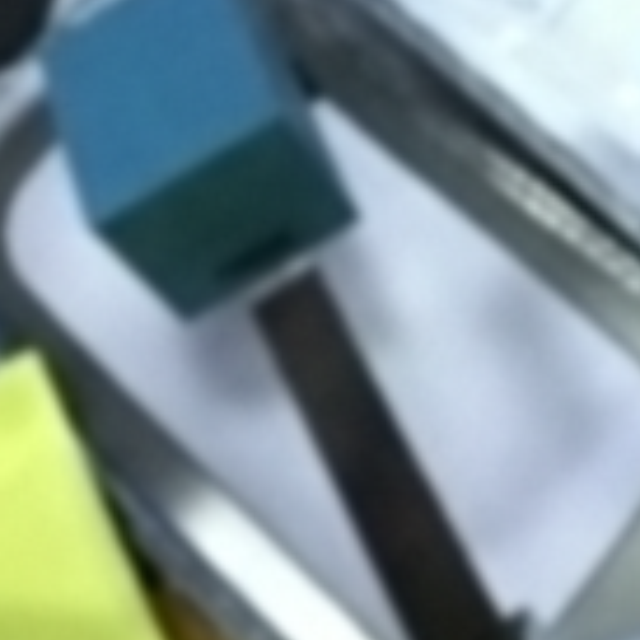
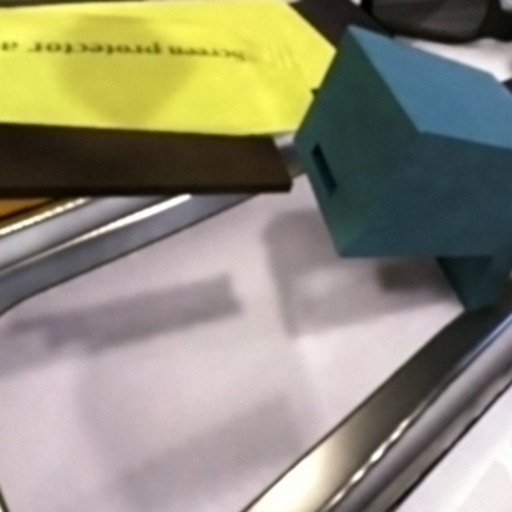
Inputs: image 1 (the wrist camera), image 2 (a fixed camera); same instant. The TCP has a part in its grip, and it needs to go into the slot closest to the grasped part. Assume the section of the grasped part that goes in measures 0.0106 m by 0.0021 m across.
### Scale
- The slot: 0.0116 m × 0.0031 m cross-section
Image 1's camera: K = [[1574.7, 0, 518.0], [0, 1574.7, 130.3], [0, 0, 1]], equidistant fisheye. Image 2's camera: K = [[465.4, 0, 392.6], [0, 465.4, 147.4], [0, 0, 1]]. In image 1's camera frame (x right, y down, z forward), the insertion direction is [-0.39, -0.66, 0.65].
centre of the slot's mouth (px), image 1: x=253, y=256
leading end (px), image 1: x=283, y=286
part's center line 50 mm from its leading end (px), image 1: x=446, y=604
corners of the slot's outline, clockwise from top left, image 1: x=213, y=271, x=284, y=229, x=294, y=241, x=223, y=282
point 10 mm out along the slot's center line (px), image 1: x=275, y=309
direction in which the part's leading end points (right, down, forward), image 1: [-0.45, -0.69, 0.57]
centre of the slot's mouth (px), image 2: x=323, y=169
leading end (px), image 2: x=282, y=164
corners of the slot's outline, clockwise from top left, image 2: x=317, y=141, x=337, y=186, x=329, y=199, x=310, y=154
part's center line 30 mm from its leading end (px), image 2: x=42, y=161
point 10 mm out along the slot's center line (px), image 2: x=269, y=163
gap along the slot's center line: 9.4 mm
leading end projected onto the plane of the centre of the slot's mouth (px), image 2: x=334, y=169
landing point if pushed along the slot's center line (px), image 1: x=263, y=236
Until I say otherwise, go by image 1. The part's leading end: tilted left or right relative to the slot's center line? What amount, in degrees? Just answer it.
left, 3.4°
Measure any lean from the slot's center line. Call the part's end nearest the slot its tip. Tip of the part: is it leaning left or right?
Left.
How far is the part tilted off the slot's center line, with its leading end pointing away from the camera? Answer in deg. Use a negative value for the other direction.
-4.7
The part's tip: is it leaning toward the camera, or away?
toward
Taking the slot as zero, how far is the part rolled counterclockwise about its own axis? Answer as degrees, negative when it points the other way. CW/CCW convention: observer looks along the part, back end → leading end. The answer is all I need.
-2.2
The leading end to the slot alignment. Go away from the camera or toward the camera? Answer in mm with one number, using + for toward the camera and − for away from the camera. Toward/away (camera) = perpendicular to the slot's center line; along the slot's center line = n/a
-3.1
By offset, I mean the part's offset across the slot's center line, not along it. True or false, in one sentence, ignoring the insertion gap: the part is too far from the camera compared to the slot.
False, it is not too far from the camera.
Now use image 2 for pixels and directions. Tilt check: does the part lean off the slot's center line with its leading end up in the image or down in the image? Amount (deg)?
up, 5.6°
